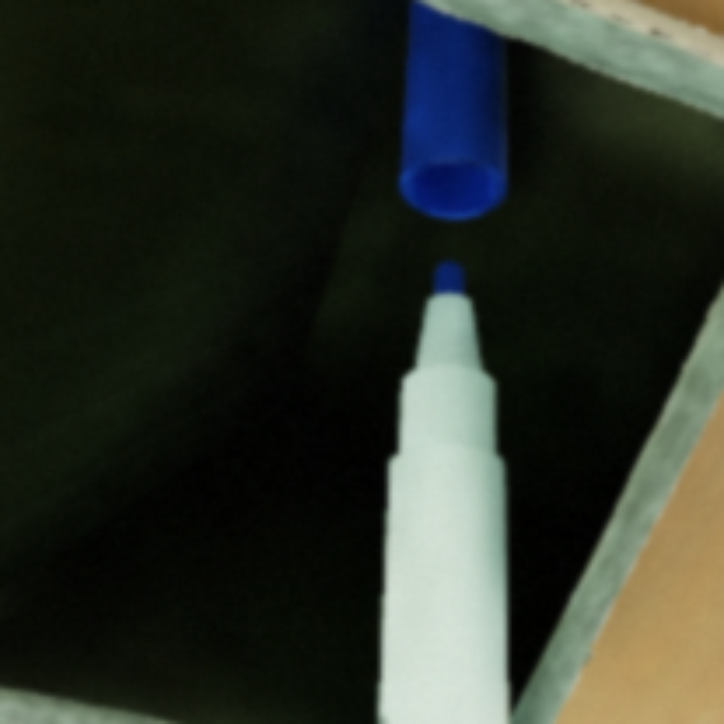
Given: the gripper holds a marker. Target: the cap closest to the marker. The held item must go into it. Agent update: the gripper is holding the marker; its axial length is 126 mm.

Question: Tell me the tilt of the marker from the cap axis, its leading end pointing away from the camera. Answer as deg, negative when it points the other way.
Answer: 1
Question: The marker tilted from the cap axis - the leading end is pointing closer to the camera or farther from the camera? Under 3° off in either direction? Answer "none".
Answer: none
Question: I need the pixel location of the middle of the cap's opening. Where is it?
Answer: (453, 189)
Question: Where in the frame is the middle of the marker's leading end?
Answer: (450, 266)
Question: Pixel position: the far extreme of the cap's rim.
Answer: (453, 214)
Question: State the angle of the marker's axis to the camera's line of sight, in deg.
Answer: 58
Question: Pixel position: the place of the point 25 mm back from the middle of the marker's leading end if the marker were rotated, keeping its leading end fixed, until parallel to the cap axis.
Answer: (445, 436)
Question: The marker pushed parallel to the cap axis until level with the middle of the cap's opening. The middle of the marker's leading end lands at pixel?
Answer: (451, 188)
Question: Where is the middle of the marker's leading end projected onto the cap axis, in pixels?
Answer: (451, 267)
